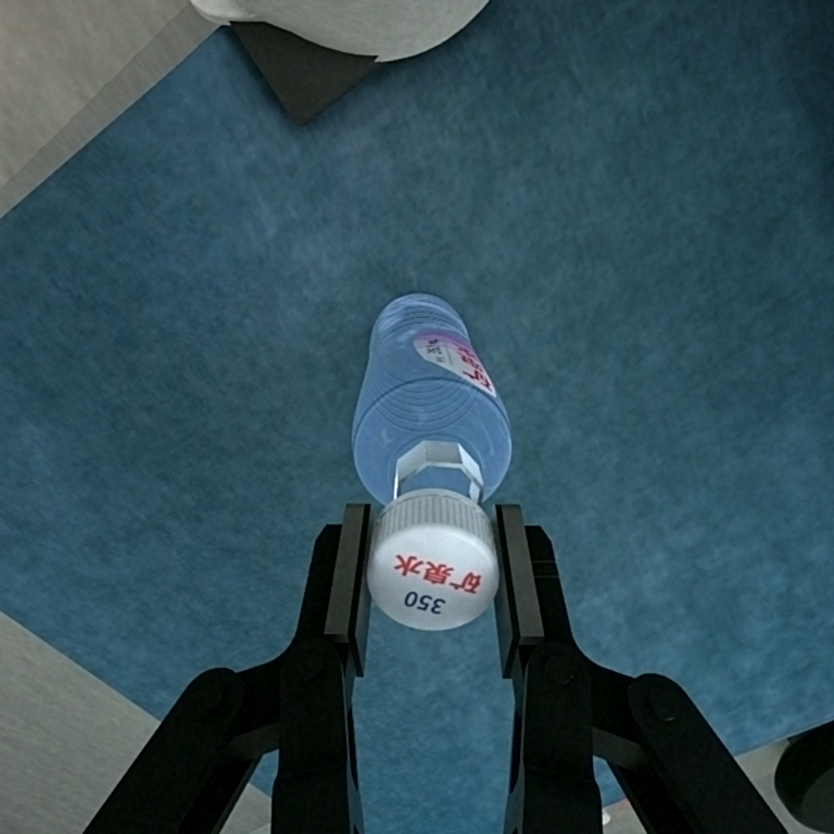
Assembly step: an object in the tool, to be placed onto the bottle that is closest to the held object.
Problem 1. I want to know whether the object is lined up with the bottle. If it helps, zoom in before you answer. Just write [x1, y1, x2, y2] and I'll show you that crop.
[330, 420, 540, 630]
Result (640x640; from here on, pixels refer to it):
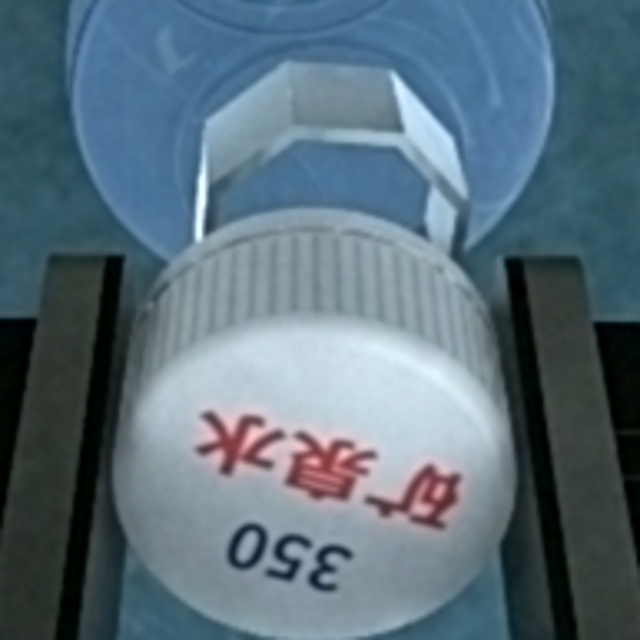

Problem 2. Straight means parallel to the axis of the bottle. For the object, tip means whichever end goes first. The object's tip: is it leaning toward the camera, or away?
away

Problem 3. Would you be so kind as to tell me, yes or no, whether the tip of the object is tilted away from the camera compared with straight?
Yes

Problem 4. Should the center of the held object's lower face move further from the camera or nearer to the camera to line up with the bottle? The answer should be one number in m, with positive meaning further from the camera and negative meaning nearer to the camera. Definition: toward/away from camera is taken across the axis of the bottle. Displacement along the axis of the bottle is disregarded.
-0.003

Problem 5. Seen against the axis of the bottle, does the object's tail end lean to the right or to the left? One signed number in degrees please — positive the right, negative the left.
-3

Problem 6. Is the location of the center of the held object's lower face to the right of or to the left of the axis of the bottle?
Left

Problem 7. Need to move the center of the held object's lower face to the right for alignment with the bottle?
Yes

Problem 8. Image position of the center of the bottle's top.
(332, 244)

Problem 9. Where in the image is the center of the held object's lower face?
(312, 365)

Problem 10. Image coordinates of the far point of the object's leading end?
(329, 510)

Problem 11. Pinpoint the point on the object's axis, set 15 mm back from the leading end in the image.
(313, 479)

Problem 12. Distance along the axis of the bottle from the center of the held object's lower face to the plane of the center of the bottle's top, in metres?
0.014 m

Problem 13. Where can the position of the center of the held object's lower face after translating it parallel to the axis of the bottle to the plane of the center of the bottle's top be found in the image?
(304, 275)
